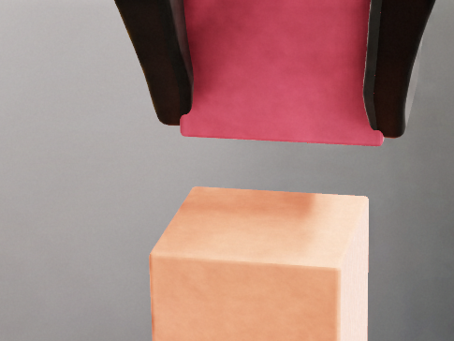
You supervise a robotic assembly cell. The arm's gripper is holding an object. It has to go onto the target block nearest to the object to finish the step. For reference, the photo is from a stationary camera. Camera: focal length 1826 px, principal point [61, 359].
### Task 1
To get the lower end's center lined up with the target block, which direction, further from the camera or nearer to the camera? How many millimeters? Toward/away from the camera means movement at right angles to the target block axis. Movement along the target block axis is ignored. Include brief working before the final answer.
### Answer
Lower end at [291, 109], target block at [262, 223]
Gap along the axis ≈ 18.1 mm
Pushed straight on, it lands at [290, 201]
Its miss has a component of 21.9 px further from the camera
Scale that way ≈ 1.99 px/mm
Offset = 21.9 / 1.99 = 11.0 mm
=> Nearer, 11.0 mm

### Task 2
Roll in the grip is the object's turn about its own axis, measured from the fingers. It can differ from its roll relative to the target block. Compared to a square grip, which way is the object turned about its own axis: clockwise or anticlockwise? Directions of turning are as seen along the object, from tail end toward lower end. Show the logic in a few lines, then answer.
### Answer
Across its lower end, its midline runs from [194, 105] to [390, 114]
Square in the fingers, that would run from [195, 104] to [390, 115]
So it's rolled about 2° anticlockwise
=> Anticlockwise

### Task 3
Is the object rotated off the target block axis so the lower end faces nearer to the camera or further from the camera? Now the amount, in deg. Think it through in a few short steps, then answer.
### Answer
Lower end at [291, 109]
20 mm back along its center line: [293, 4]
If it were straight, that would be at [291, 3]
The difference has a component of 0.7 px nearer to the camera
At about 1.51 px/mm, that's 0.7 / 1.51 = 0.5 mm
Its tail end leans asin(0.5 / 20) = 1° that way, so its lower end points further from the camera
=> Further, 1°

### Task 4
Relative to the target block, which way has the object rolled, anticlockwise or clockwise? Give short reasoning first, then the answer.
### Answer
Across its lower end, its midline runs from [194, 105] to [390, 114]
Matched to the target block, that would run from [195, 103] to [390, 116]
So it's rolled about 3° anticlockwise
=> Anticlockwise

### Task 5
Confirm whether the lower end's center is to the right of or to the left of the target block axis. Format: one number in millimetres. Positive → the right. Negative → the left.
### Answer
5.4

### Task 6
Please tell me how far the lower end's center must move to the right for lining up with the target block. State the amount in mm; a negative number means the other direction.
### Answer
-5.4

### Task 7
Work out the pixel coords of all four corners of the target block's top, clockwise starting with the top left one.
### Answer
[191, 183], [371, 194], [341, 268], [146, 254]

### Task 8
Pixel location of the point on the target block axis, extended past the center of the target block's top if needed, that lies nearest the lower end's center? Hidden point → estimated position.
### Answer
[261, 129]

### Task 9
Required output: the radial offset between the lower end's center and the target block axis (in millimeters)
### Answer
12.2 mm
